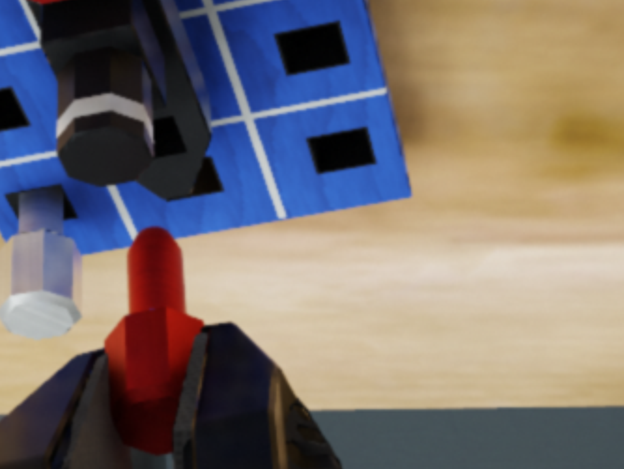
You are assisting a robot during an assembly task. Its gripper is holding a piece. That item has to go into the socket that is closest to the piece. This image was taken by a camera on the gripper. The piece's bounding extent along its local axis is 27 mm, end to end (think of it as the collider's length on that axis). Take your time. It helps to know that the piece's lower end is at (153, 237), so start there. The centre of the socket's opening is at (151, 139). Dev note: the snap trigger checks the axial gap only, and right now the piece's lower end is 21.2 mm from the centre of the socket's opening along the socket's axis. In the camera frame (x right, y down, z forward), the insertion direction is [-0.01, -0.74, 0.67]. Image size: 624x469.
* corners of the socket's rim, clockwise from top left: (114, 126), (173, 115), (188, 152), (130, 162)
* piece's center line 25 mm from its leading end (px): (162, 410)
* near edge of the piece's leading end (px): (153, 221)
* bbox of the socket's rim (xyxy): [114, 115, 188, 162]
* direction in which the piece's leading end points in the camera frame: [-0.01, -0.63, 0.78]
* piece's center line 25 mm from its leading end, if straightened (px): (160, 431)
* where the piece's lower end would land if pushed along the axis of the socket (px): (148, 98)
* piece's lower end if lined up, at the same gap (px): (156, 277)

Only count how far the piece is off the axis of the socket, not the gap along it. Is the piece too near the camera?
Yes

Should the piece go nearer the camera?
No

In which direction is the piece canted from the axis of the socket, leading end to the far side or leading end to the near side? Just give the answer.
far side

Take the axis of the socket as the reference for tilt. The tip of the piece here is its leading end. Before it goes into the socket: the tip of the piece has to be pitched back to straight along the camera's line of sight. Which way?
Toward the lens
